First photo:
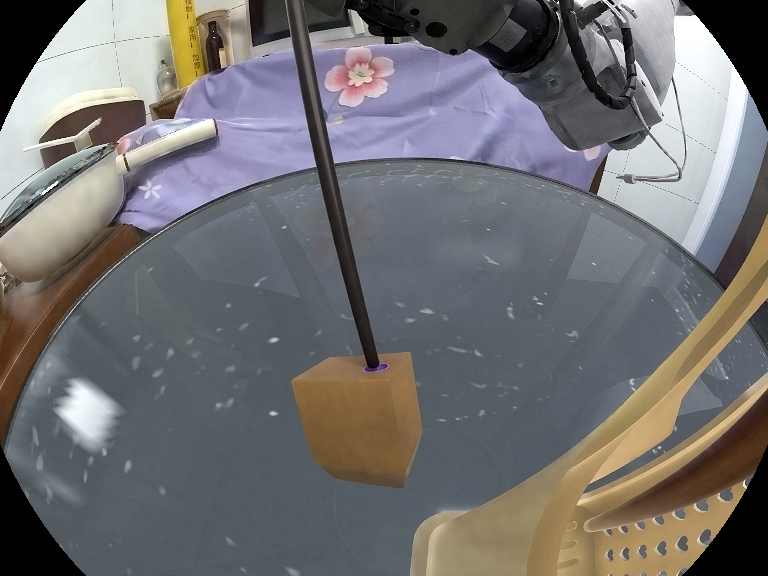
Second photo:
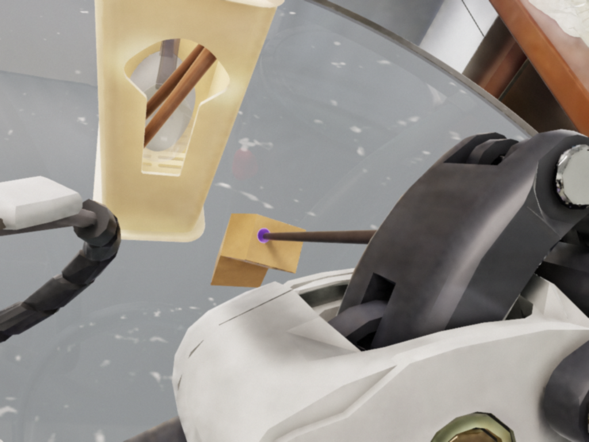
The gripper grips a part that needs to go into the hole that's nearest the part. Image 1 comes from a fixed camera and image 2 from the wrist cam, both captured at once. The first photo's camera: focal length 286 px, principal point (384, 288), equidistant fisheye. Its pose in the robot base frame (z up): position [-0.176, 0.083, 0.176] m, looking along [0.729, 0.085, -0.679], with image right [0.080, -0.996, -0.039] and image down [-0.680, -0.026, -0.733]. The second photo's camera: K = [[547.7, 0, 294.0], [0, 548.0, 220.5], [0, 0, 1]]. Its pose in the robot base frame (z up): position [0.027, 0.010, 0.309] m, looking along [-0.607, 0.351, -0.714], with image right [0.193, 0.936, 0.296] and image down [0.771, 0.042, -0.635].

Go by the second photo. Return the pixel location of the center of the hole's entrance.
(263, 235)
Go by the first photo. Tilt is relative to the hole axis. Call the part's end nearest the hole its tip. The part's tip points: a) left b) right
b
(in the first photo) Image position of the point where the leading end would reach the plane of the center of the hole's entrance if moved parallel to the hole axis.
(374, 367)
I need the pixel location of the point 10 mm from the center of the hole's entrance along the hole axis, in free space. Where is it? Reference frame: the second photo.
(273, 236)
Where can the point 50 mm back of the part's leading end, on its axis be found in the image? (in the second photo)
(328, 236)
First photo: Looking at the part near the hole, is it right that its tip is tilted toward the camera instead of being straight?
No
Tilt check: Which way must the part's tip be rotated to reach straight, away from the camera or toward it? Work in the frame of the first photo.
The tip must be rotated 2° toward the camera.
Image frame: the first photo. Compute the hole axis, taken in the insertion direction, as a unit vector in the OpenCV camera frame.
[0.17, 0.99, 0.03]
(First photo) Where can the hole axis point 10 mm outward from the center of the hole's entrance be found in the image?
(369, 333)
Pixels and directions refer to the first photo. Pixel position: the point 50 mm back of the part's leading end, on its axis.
(331, 193)
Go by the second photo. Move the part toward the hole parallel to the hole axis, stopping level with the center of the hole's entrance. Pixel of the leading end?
(264, 236)
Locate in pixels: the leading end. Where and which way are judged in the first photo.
(374, 367)
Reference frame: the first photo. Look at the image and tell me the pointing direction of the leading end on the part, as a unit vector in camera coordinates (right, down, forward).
[0.24, 0.97, 0.07]
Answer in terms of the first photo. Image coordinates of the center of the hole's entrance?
(376, 367)
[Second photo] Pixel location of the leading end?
(265, 236)
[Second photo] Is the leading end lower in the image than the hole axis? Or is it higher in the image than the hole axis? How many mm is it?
lower, 0.4 mm
